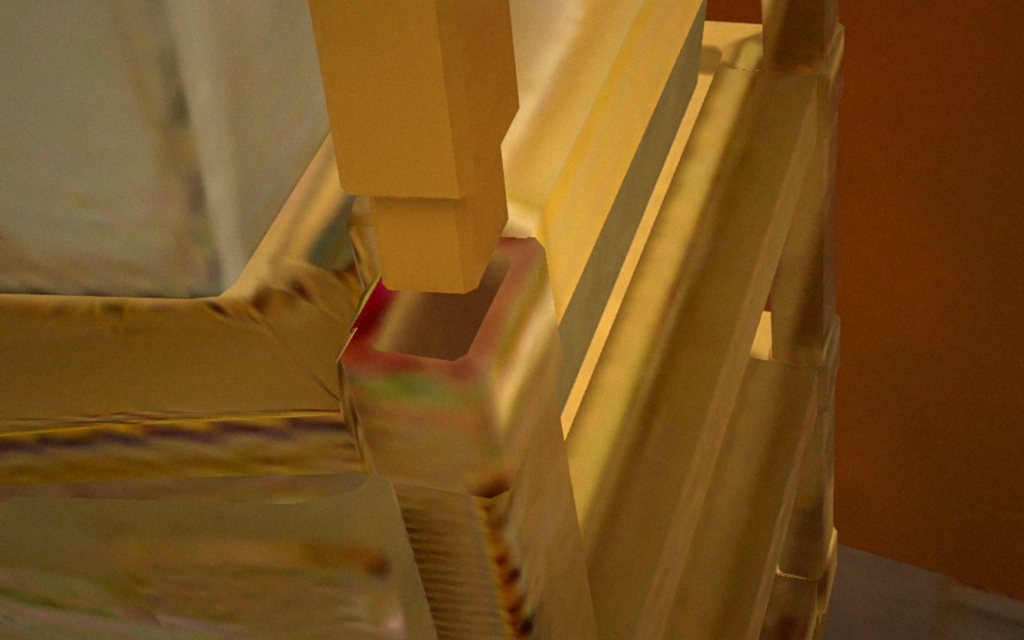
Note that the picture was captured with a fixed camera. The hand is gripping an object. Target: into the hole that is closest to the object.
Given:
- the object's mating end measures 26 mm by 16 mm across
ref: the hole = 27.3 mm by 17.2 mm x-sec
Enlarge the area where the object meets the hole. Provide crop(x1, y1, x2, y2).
crop(220, 0, 820, 600)
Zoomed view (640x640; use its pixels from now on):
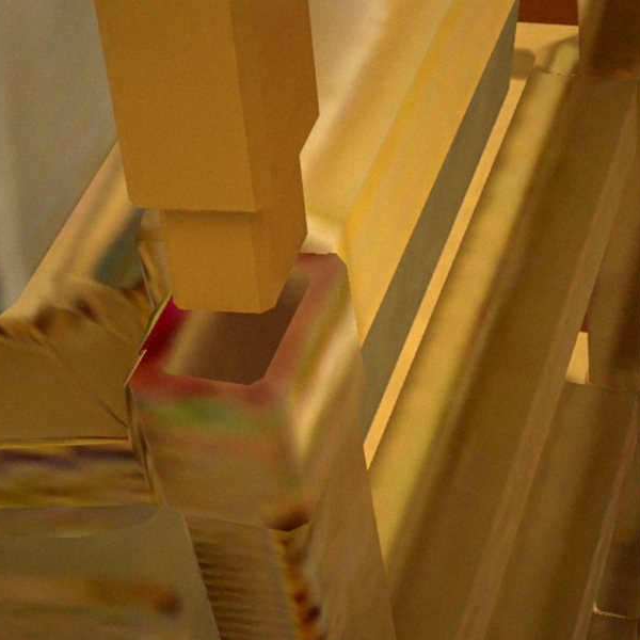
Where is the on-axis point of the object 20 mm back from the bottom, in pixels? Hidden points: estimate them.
[227, 153]
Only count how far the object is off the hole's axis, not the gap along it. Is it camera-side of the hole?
No.
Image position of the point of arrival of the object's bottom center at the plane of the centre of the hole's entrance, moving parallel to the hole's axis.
[247, 290]
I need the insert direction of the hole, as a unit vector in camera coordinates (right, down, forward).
[0.14, 0.73, 0.67]
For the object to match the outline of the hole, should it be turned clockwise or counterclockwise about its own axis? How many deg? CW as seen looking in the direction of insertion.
7° clockwise
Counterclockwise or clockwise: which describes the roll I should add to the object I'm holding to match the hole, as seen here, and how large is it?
Clockwise, 7°.
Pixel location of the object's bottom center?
[242, 266]
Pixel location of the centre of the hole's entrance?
[238, 320]
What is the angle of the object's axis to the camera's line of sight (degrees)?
60
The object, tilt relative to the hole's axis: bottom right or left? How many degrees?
4° left
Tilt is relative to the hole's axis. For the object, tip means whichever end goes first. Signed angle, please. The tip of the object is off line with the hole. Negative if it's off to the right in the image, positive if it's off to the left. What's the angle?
4°
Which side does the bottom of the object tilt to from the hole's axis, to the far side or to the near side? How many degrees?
9° to the near side
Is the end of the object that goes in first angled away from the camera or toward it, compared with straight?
toward
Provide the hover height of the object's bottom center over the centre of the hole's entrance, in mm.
5.0
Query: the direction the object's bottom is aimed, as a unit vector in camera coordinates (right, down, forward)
[0.09, 0.83, 0.55]
